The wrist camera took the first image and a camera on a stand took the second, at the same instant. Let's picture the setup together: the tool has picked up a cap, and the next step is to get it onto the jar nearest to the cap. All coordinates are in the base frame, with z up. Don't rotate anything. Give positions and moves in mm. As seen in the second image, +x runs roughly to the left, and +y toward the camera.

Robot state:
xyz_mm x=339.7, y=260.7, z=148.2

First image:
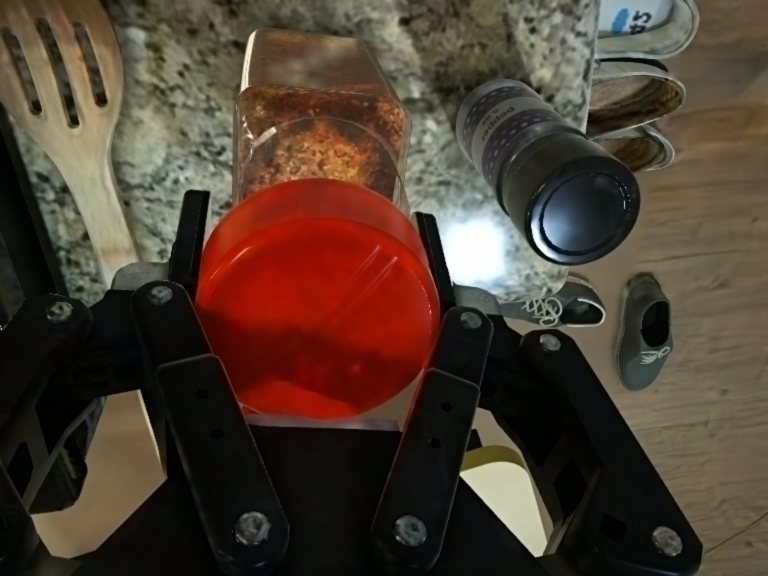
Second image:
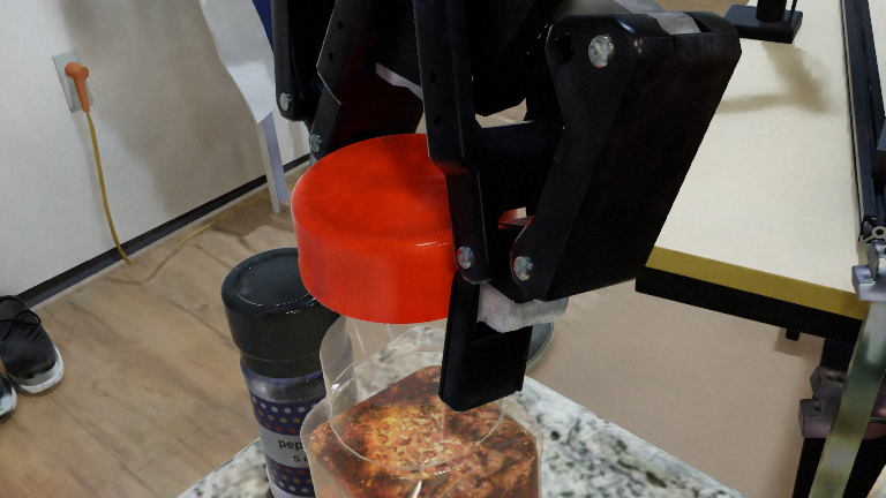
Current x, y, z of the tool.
x=339.7, y=260.7, z=148.2

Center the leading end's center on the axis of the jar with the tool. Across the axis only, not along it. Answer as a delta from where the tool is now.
x=3.2, y=-2.6, z=0.0
